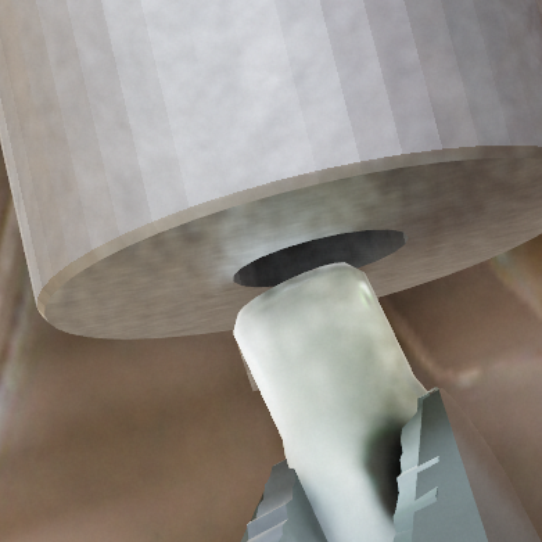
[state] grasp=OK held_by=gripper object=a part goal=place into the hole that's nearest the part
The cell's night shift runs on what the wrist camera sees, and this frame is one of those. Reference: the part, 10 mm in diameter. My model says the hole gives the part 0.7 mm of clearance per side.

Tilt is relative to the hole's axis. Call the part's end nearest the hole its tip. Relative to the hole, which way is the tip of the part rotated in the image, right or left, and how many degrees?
Left, 11 degrees
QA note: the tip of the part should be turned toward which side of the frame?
Right
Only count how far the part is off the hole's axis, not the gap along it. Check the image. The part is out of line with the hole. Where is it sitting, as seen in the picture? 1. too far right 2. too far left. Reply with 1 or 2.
2
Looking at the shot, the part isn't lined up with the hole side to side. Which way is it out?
Left
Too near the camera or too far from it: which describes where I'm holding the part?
Too near the camera.
